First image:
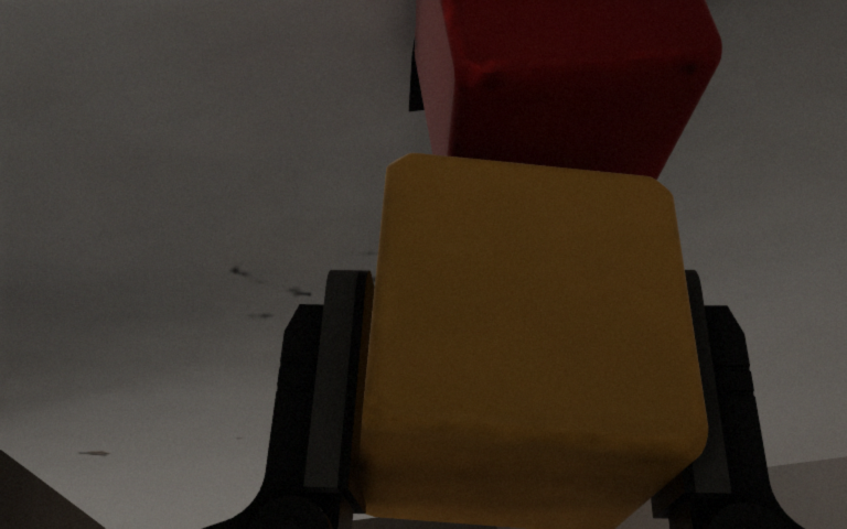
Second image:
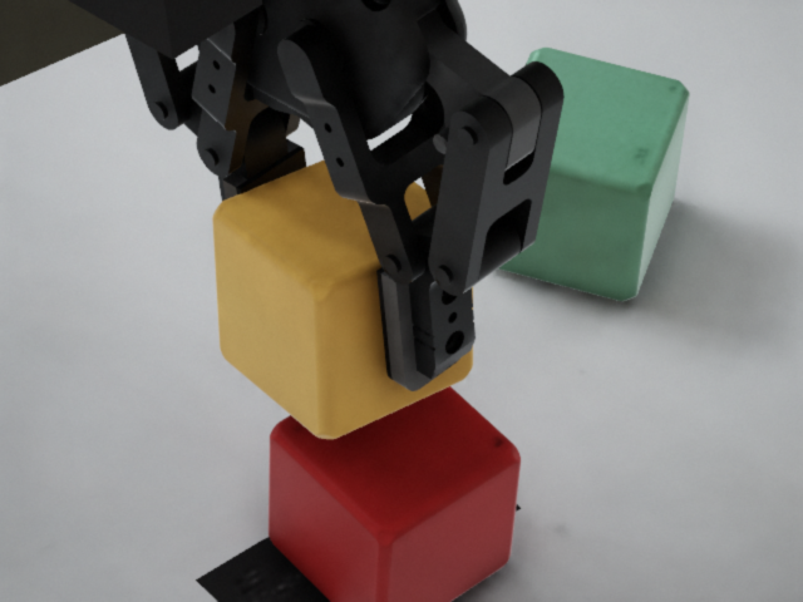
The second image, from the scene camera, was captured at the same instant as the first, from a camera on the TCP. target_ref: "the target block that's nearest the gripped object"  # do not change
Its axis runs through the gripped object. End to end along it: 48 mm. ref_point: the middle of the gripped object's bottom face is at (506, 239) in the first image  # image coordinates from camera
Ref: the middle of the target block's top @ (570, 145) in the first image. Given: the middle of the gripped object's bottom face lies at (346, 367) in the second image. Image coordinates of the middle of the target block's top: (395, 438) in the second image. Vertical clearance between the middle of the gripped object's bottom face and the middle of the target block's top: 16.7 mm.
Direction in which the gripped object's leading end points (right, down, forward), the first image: [0.05, -0.84, 0.54]
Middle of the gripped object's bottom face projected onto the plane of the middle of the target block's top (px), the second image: (344, 410)
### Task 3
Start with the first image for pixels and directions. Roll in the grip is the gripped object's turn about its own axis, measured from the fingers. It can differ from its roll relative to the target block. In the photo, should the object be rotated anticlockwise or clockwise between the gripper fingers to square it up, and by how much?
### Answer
It should be rotated 8.2° anticlockwise between the fingers.
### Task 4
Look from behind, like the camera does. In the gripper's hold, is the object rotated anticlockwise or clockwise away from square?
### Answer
It's rotated clockwise by 8.2 degrees.
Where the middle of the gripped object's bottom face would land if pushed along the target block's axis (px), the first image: (490, 166)
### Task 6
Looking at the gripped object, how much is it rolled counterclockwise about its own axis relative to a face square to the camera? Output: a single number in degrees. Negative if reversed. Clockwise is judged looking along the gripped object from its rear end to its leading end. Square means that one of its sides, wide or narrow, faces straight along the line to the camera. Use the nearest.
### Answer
-10.7
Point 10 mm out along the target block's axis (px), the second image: (397, 413)
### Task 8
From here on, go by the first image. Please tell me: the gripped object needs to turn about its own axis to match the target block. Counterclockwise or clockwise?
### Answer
Counterclockwise
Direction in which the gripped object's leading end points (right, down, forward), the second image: [0.01, 0.82, 0.58]
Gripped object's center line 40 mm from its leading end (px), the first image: (508, 441)
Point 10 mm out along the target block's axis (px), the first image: (582, 188)
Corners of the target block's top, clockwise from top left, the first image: (460, 77), (730, 52), (652, 196), (444, 219)
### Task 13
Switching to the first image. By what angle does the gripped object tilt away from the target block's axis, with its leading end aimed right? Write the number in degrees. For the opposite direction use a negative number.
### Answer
9.2
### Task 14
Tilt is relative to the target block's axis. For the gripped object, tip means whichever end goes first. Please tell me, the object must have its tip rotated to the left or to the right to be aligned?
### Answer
To the left.
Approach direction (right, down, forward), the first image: [-0.14, -0.88, 0.45]
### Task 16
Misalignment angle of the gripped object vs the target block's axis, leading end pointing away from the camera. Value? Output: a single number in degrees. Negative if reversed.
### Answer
8.7
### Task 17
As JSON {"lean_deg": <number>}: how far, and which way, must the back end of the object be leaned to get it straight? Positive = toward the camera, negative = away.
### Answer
{"lean_deg": -8.7}
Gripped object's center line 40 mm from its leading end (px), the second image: (342, 238)
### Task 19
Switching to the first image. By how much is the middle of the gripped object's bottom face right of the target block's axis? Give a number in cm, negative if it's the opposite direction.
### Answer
-1.61
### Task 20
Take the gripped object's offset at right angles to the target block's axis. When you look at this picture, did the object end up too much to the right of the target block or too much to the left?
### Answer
left
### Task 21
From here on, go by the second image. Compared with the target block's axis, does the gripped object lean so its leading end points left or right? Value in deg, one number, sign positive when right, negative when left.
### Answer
3.4
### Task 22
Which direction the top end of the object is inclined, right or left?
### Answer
It is inclined to the left.
